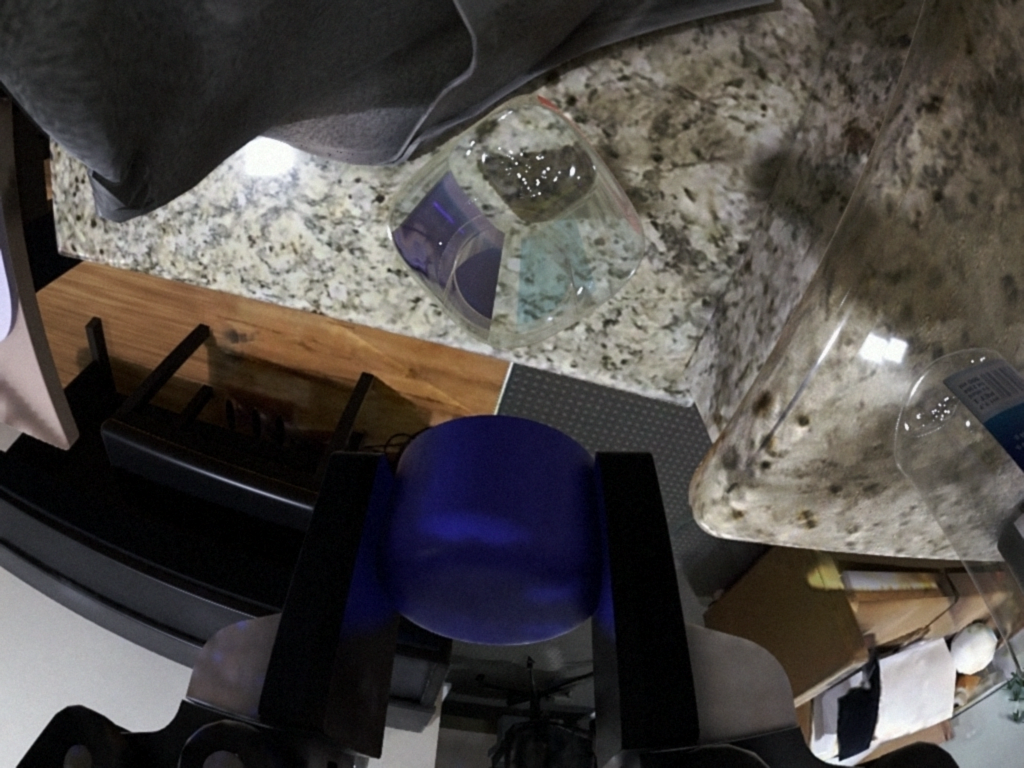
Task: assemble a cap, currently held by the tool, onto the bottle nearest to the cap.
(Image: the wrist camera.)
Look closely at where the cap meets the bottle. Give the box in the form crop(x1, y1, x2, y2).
crop(220, 140, 780, 700)
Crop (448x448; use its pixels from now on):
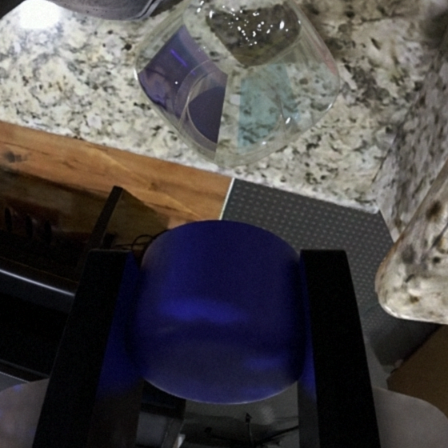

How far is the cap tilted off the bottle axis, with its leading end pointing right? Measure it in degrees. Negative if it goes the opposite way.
2

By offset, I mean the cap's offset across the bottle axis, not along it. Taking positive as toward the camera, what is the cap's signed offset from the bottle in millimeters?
-14 mm

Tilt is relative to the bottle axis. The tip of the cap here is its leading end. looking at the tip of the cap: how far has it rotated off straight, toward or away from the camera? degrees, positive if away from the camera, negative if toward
-2°

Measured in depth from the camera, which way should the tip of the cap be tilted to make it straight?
Away from the camera

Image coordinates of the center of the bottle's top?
(231,136)

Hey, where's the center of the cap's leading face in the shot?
(223,281)

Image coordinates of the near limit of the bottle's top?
(235,84)

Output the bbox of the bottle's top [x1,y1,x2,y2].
[177, 85, 286, 182]

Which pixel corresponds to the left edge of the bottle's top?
(177,133)

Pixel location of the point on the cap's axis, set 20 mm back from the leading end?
(213,375)

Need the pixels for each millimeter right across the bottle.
4.3

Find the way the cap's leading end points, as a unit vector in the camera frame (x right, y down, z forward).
[0.06, -0.60, 0.80]

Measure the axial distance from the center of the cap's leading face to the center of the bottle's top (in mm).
32 mm

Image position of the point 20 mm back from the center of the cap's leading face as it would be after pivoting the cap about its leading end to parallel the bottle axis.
(217,373)

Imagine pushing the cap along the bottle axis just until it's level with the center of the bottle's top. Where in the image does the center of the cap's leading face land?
(229,187)
